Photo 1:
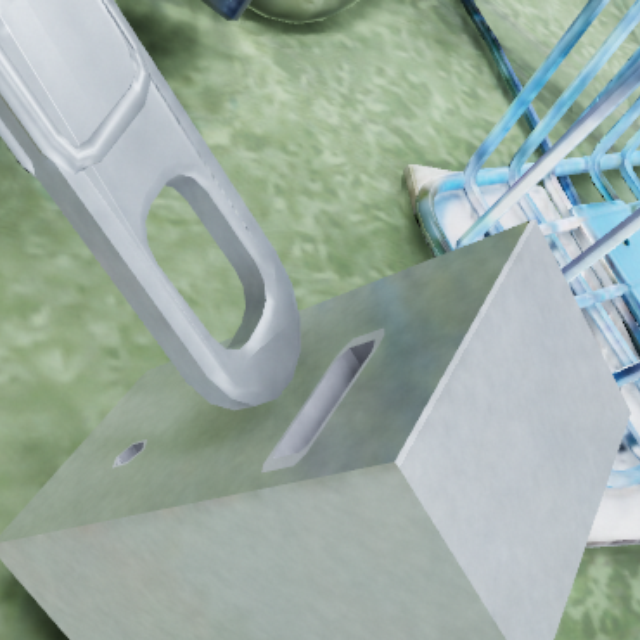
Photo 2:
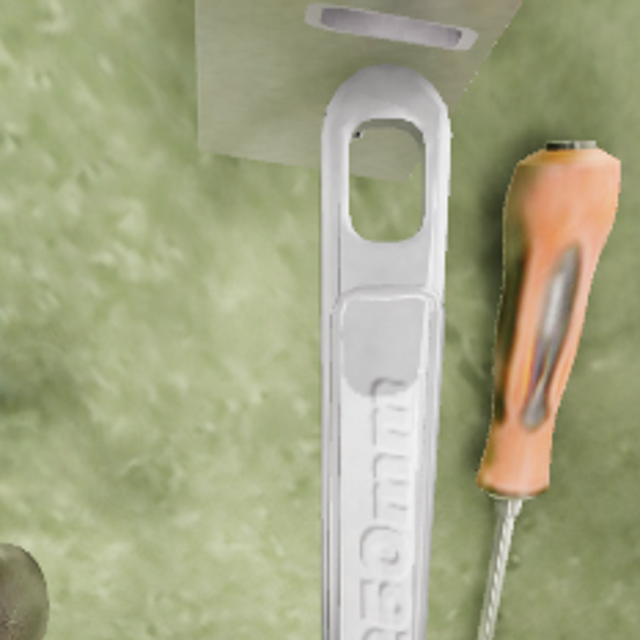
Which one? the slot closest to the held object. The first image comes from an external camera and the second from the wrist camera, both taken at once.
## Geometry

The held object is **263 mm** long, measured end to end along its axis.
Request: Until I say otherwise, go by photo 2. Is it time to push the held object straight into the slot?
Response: Not yet. Tilt the held object's rear end 7° to the left and 3° further from the camera, pivoting on its leading end. Shift the held object 4.7 mm nearer to the camera. Then guide it straight in.
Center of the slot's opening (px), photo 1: [326, 396]
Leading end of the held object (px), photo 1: [280, 383]
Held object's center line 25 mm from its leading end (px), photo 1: [178, 233]
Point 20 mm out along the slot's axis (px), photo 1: [246, 271]
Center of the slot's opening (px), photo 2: [390, 27]
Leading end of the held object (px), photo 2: [386, 68]
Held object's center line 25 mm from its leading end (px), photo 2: [382, 213]
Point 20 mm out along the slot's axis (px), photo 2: [373, 152]
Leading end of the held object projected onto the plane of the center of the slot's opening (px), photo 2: [389, 42]
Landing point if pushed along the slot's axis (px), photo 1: [296, 407]

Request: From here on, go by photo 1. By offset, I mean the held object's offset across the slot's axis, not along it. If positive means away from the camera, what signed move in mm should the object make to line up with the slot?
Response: -2.3 mm

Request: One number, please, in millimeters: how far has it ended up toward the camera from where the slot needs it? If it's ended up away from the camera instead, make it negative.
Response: -2.3 mm
